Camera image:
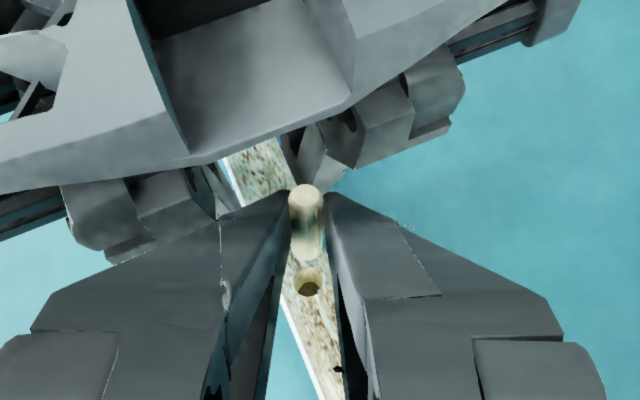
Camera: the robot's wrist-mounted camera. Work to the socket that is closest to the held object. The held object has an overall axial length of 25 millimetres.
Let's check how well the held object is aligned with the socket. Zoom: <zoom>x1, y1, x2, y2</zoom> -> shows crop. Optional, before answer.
<zoom>250, 200, 400, 350</zoom>
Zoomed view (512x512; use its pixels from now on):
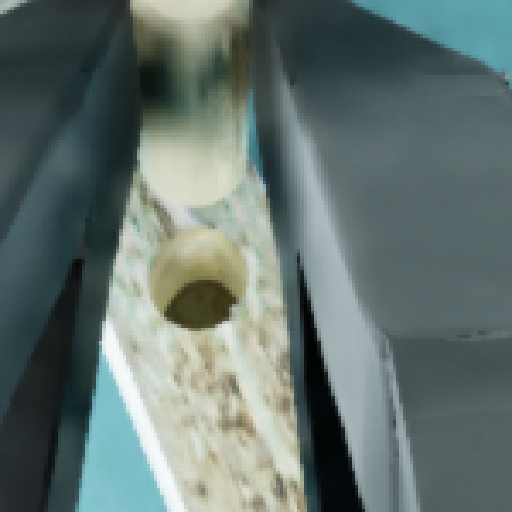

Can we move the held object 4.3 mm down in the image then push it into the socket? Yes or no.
No. Tilt the held object's top 14 degrees down in the image, pivoting on its lower end. Then make that move, and push it straight in.

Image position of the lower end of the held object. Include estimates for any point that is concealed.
(193, 171)

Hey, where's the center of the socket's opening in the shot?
(198, 278)

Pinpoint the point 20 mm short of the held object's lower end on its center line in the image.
(190, 20)

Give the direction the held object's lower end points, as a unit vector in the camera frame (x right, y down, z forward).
[-0.01, 0.57, 0.82]

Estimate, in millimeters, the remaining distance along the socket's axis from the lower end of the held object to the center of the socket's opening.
Unclear when looking along the axis: about 7 to 27 mm. A side view would help.

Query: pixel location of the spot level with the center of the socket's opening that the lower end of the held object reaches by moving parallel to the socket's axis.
(198, 225)

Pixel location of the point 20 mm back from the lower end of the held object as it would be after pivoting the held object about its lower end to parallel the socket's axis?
(185, 86)

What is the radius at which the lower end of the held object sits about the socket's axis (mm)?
4.3 mm
